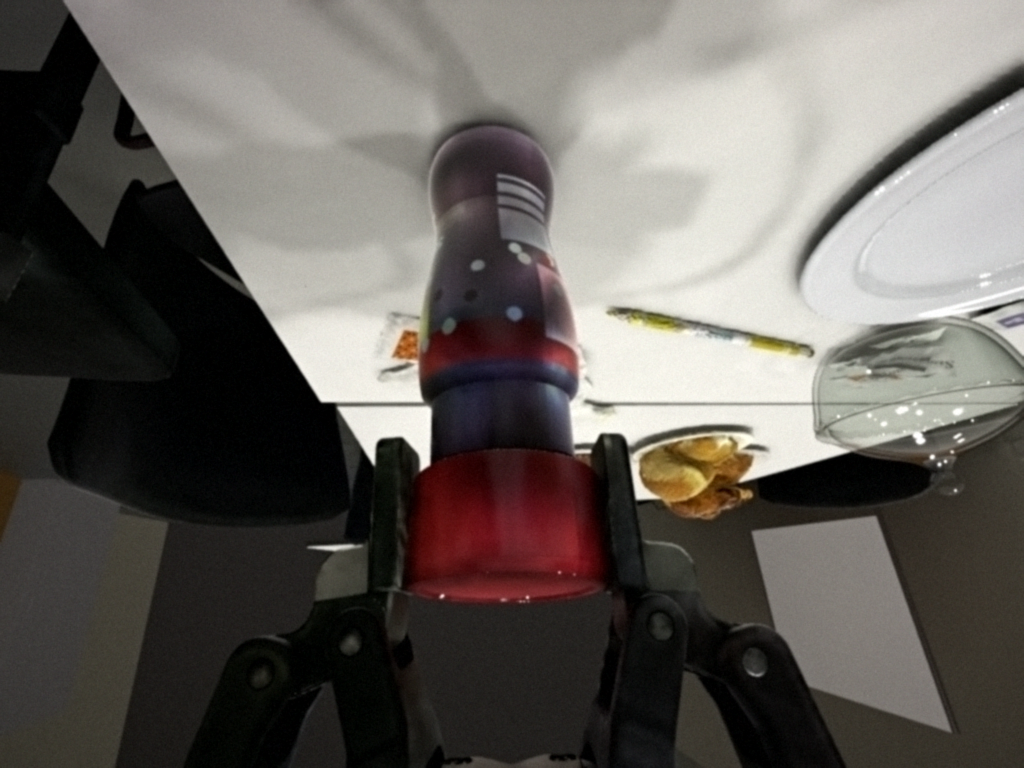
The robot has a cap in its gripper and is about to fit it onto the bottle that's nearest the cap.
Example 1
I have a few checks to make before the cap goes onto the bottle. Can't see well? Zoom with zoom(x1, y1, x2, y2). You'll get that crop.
zoom(380, 370, 640, 630)
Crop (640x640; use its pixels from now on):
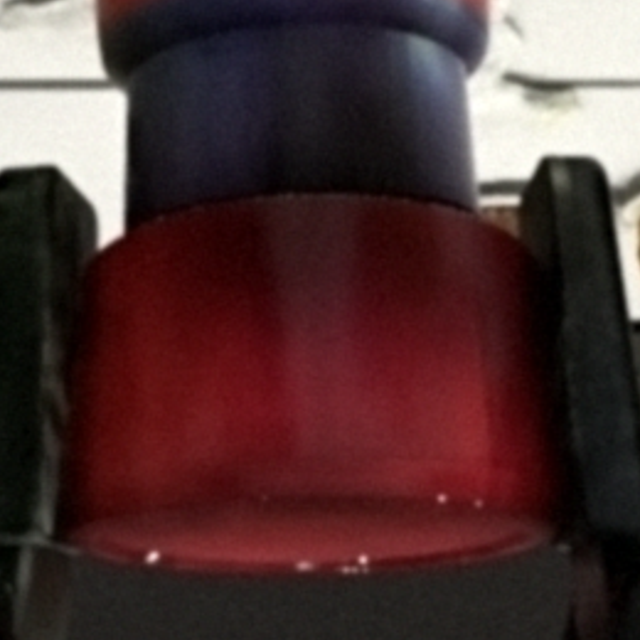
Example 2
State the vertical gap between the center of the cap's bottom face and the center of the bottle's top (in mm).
5.7 mm
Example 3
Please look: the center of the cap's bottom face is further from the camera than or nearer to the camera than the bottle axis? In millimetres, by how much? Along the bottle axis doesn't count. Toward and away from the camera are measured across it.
nearer, 0.4 mm
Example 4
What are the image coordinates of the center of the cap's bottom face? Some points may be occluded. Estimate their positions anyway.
(310, 284)
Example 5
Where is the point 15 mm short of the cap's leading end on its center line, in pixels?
(310, 418)
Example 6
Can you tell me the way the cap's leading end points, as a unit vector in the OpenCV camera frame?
[-0.01, -0.84, 0.54]
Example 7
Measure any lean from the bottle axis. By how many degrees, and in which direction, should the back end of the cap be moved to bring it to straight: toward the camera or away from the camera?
10°, away from the camera
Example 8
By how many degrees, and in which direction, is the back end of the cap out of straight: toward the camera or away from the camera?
10°, toward the camera
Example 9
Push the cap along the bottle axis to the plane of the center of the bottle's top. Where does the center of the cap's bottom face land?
(307, 235)
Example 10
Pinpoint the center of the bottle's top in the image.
(303, 236)
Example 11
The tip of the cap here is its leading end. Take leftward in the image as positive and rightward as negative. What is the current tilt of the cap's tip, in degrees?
-3°
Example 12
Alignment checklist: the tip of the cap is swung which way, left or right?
right
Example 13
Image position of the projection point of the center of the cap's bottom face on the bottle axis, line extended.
(306, 285)
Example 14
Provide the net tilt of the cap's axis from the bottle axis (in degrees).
11°
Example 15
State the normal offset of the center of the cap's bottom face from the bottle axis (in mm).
0.6 mm
